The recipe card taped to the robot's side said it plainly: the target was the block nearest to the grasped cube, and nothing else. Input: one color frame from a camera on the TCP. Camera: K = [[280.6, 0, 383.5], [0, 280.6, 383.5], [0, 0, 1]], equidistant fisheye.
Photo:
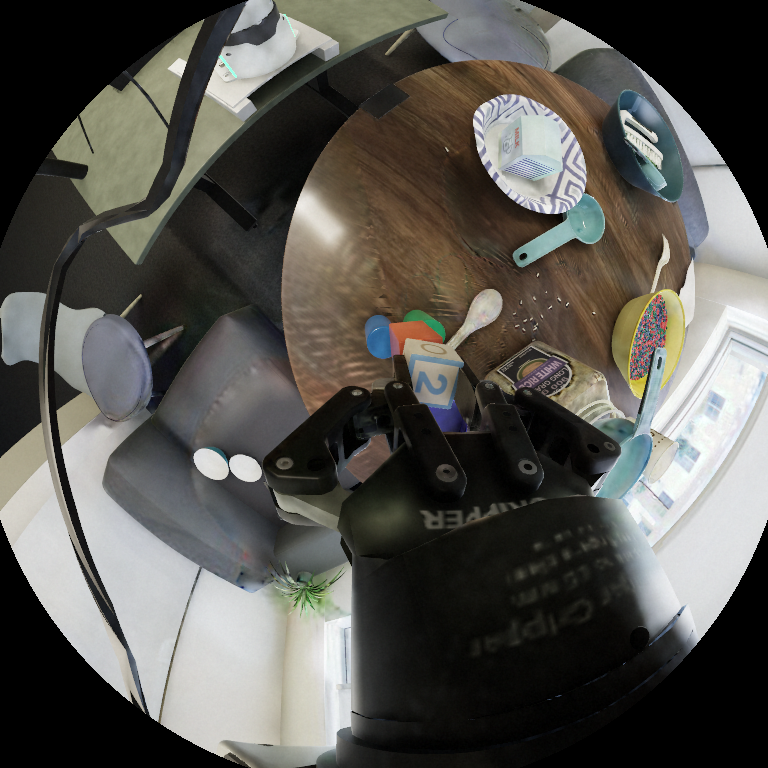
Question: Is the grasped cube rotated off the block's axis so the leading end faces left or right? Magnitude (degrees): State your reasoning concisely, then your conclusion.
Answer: Leading end at x=424, y=363
30 mm back along its center line: x=432, y=383
If it were straight, that would be at x=436, y=381
The difference has a component of 3.9 px left
At about 1.73 px/mm, that's 3.9 / 1.73 = 2.3 mm
Its rear end leans asin(2.3 / 30) = 4° that way, so its leading end points right
So: Right, 4°
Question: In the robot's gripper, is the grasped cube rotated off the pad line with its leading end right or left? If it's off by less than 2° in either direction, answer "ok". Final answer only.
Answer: ok
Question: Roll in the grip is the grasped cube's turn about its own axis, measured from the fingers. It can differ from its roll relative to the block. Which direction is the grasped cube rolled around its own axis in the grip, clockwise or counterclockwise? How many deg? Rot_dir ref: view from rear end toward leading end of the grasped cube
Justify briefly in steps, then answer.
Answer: Across its leading end, its midline runs from x=401, y=359 to x=446, y=366
Square in the fingers, that would run from x=400, y=363 to x=446, y=363
So it's rolled about 8° clockwise
So: Clockwise, 8°
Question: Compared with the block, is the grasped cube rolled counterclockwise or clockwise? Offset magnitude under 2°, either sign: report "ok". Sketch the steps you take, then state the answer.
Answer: Across its leading end, its midline runs from x=401, y=359 to x=446, y=366
Matched to the block, that would run from x=400, y=365 to x=446, y=361
So it's rolled about 14° clockwise
So: Clockwise
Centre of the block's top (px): x=422, y=360
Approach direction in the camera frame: [-0.10, -0.40, 0.91]
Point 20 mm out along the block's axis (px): x=429, y=371
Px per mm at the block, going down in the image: 1.4
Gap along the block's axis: 5.4 mm
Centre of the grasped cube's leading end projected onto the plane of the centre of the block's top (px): x=422, y=360
